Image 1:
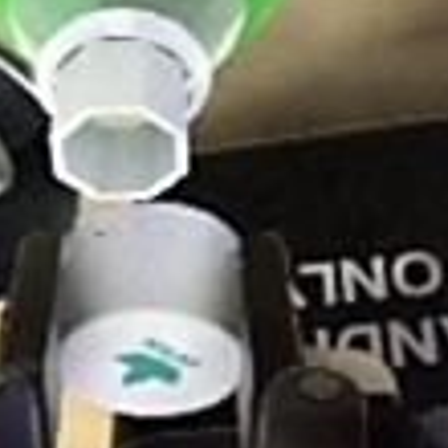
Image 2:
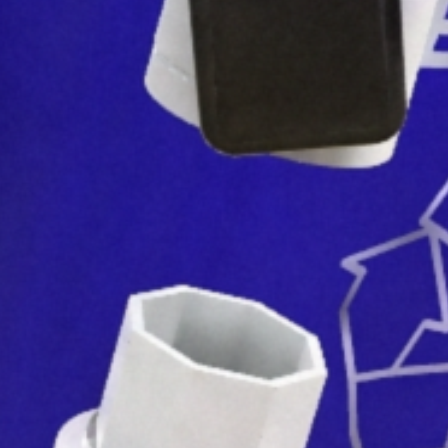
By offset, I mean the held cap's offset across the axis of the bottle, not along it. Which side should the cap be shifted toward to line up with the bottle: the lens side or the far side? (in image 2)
the lens side
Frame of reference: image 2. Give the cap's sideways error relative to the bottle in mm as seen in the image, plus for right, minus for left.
-2.4 mm
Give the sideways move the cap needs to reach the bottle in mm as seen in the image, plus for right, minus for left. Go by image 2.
+2.4 mm
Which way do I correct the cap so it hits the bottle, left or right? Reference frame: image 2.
right
